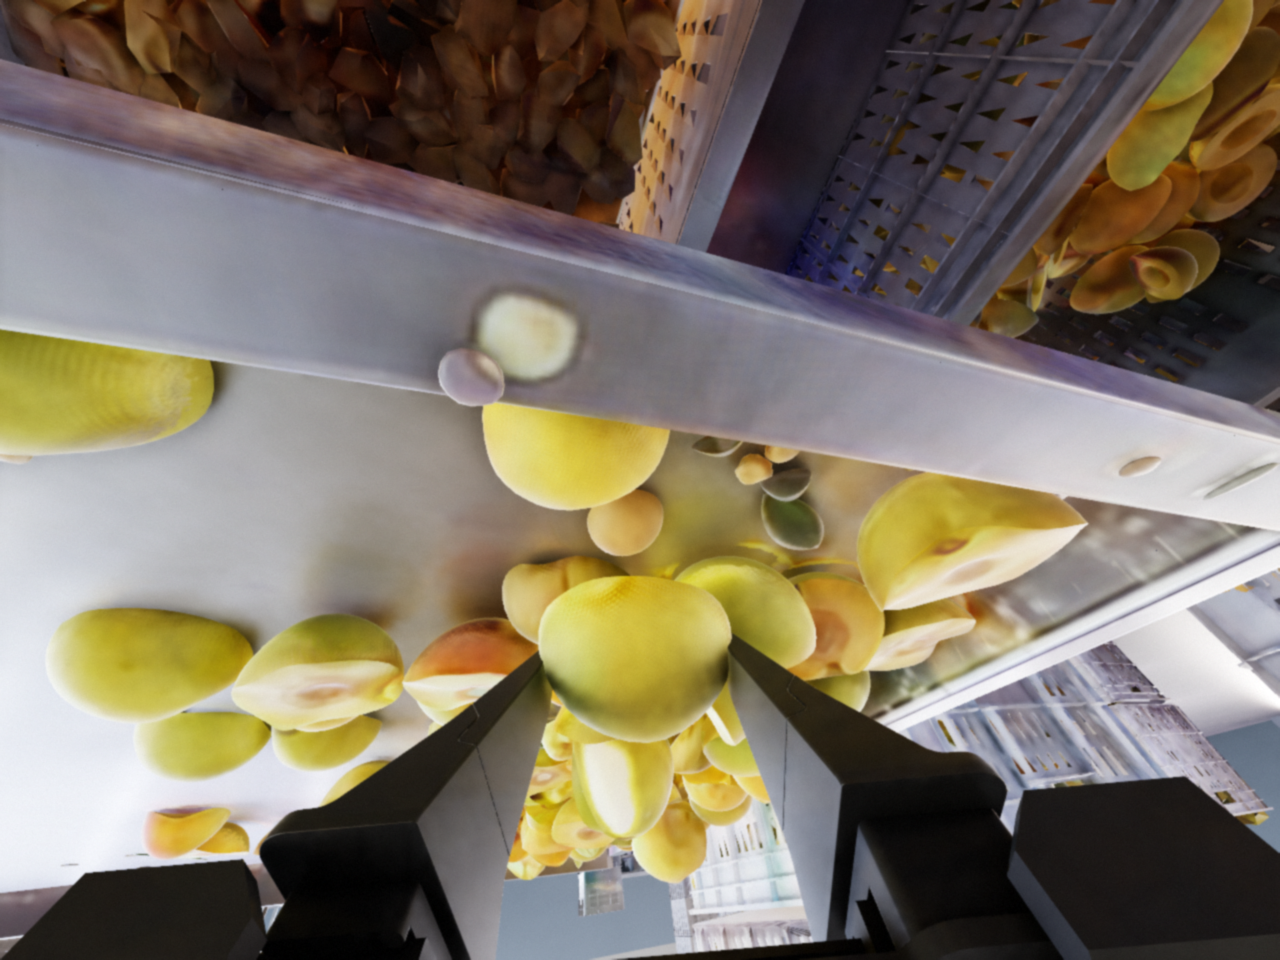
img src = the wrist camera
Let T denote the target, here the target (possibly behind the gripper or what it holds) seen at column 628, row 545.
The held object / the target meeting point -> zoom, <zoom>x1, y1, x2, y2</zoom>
<zoom>450, 480, 820, 850</zoom>
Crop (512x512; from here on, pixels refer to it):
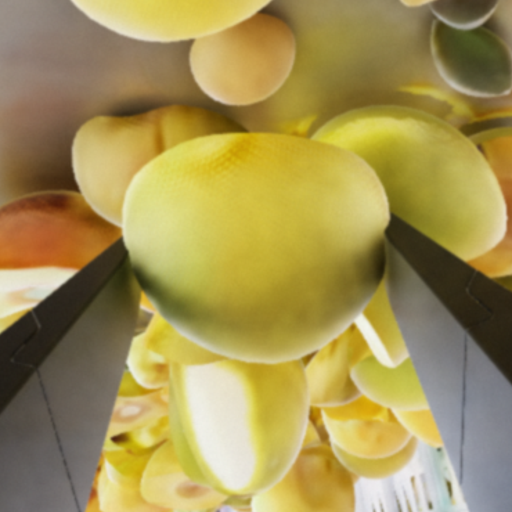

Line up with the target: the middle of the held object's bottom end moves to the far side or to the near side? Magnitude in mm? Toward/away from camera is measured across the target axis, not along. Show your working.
Leading end at (254, 217), target at (247, 91)
Gap along the axis ≈ 32.8 mm
Pushed straight on, it lands at (242, 106)
Its miss has a component of 14.0 px to the far side
Scale that way ≈ 2.06 px/mm
Offset = 14.0 / 2.06 = 6.8 mm
=> 6.8 mm to the near side

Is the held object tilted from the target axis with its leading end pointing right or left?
Right

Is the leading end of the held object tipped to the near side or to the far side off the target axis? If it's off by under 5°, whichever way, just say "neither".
Far side
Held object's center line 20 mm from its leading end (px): (258, 291)
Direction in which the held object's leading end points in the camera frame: [-0.05, -0.50, 0.86]
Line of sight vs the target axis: 55°
